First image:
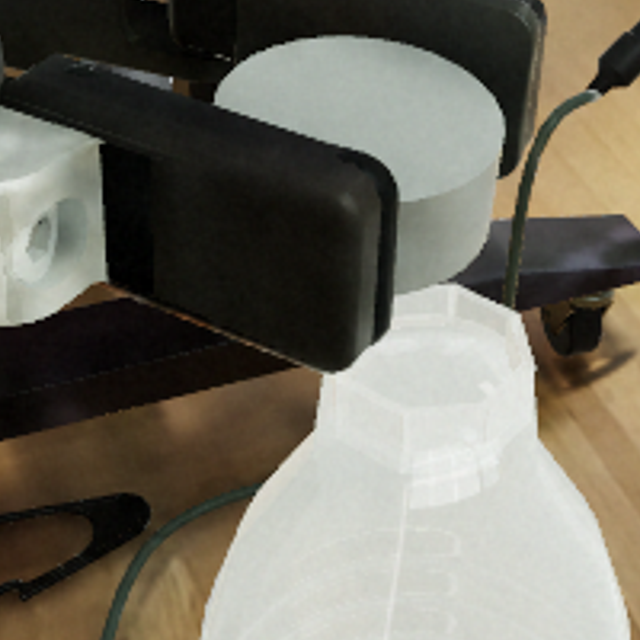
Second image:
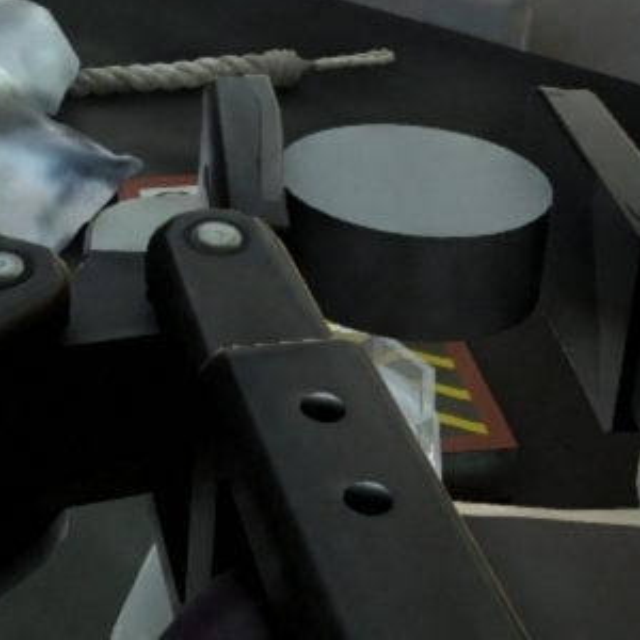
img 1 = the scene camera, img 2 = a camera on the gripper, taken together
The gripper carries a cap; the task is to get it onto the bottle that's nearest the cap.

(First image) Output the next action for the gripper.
Tilt the cap's rear end 4 degrees left and 3 degrees away from the camera, pivoting on its leading end. Shift the cap 9.0 mm right and 1.2 mm away from the camera. Then push it straight on.
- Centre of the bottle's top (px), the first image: [430, 346]
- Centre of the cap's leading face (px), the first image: [352, 205]
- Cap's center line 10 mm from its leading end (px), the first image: [359, 129]
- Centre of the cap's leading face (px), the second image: [403, 273]
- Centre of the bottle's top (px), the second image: [339, 379]
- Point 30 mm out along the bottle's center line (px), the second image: [355, 164]
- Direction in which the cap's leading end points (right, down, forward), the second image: [-0.02, 0.95, 0.32]
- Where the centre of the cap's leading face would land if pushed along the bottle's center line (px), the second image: [389, 420]
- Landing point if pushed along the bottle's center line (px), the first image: [352, 351]

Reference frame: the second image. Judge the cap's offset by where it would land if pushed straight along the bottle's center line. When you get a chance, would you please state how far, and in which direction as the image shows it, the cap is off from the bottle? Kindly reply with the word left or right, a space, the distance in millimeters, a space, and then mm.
right 6.3 mm
